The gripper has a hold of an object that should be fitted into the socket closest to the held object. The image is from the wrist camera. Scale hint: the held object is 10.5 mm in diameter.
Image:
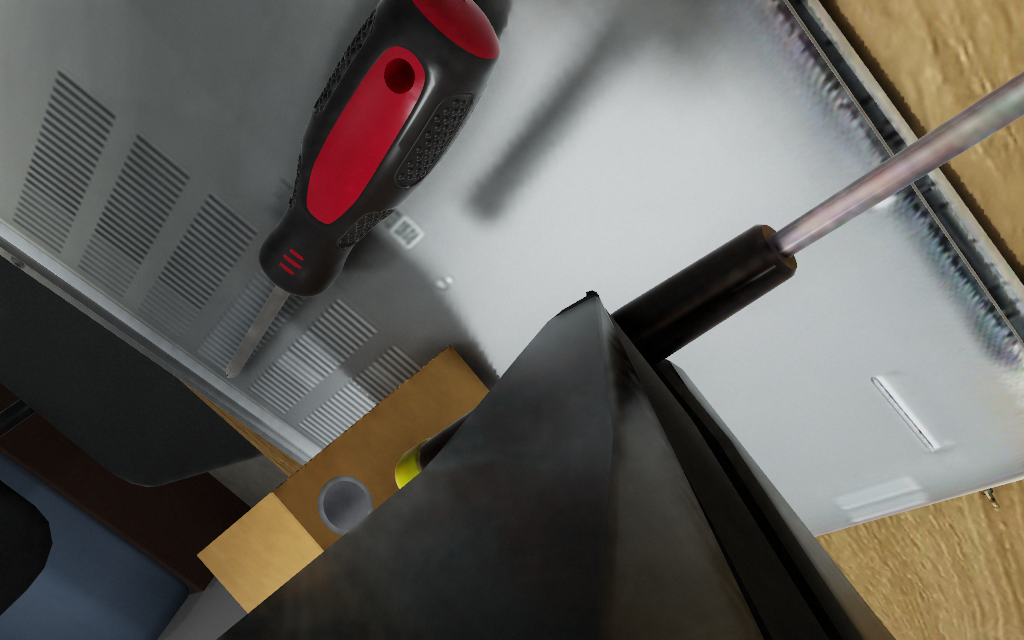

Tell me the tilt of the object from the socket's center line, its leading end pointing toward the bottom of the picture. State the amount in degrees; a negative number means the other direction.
0
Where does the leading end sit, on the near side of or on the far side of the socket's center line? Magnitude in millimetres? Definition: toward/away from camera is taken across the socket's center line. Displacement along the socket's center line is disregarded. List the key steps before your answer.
Leading end at [413, 476], socket at [346, 504]
Gap along the axis ≈ 23.6 mm
Pushed straight in, it lands at [358, 512]
Its miss has a component of 6.2 px to the far side
Scale that way ≈ 3.86 px/mm
Offset = 6.2 / 3.86 = 1.6 mm
Final answer: 1.6 mm to the far side
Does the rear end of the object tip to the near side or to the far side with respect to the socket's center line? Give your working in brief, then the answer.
If it were straight, the object would be seen about 40° from end-on
It's seen about 31° from end-on
Its rear end leans 40 - 31 = 9° to the near side, so its leading end points to the far side
Final answer: Near side
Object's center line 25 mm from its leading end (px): [475, 437]
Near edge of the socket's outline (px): [326, 517]
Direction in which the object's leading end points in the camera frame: [-0.58, 0.48, 0.66]
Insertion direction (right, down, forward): [-0.66, 0.53, 0.54]
